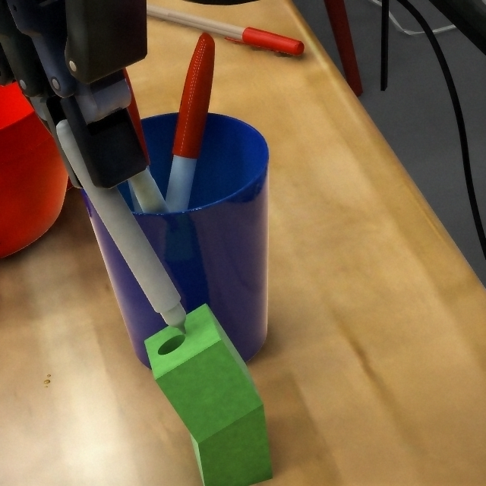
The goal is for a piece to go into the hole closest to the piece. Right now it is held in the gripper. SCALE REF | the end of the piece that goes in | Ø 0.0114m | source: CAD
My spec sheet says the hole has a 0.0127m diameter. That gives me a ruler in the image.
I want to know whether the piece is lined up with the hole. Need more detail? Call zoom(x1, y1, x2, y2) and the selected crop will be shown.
zoom(90, 250, 240, 400)
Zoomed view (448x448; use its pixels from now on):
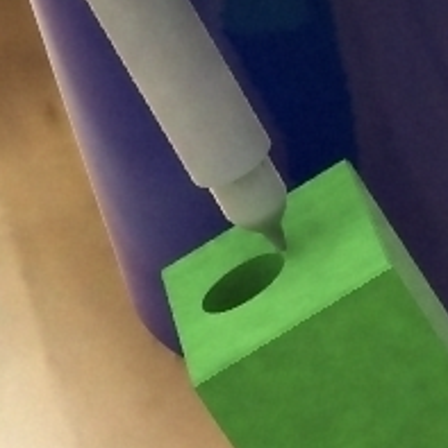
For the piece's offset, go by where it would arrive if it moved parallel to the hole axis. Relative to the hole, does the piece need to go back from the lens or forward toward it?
Forward toward the lens, 1.6 mm.
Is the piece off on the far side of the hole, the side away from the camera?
Yes
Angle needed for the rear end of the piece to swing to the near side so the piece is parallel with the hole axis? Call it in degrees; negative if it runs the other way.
-5
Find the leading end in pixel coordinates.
(283, 249)
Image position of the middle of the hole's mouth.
(243, 283)
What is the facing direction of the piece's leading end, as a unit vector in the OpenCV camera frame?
[0.43, 0.80, 0.41]
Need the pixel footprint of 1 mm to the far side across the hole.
2.8
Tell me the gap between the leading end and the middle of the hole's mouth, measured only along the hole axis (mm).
0.2 mm
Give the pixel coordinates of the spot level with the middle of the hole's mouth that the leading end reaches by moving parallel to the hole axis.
(284, 250)
